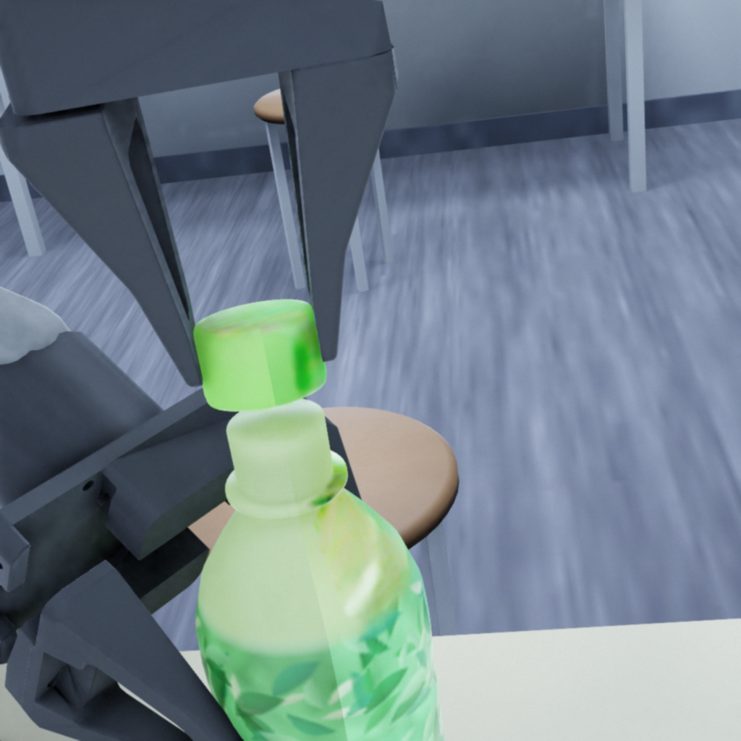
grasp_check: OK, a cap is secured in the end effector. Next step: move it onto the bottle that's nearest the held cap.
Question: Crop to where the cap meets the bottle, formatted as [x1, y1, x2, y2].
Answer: [190, 270, 400, 480]
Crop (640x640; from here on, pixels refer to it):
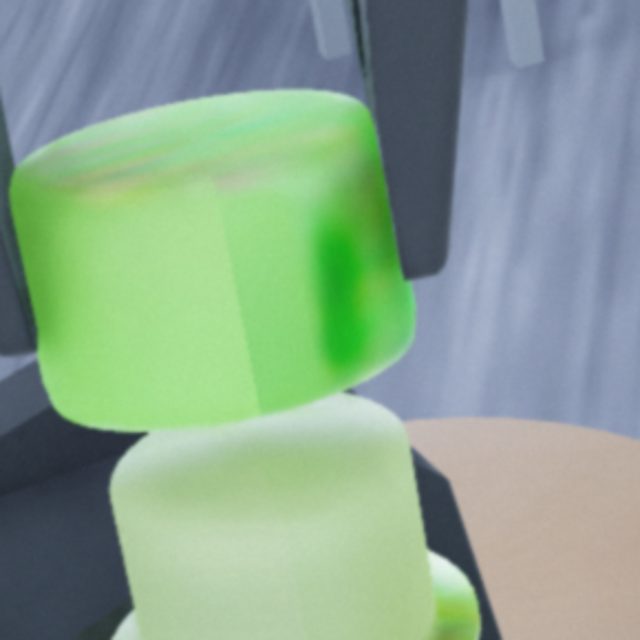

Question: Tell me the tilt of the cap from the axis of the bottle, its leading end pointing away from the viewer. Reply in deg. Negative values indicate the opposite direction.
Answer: -10

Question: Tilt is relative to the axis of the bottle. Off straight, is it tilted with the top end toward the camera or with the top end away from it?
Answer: Top away

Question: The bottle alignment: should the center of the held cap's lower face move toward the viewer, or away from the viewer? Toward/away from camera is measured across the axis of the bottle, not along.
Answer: Toward
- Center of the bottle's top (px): (258, 462)
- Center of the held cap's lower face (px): (234, 363)
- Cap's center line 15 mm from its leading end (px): (198, 184)
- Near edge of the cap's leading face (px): (246, 421)
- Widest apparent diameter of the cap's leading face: 376 px
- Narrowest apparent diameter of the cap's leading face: 113 px
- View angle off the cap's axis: 72 degrees
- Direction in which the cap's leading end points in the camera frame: [0.16, 0.94, 0.30]

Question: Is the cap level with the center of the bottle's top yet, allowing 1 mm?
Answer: No
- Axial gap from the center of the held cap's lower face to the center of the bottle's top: 7.3 mm
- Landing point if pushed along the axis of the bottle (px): (250, 441)
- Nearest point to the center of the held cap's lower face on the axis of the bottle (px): (242, 383)
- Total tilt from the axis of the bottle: 10 degrees
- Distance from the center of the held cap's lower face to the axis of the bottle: 3.7 mm
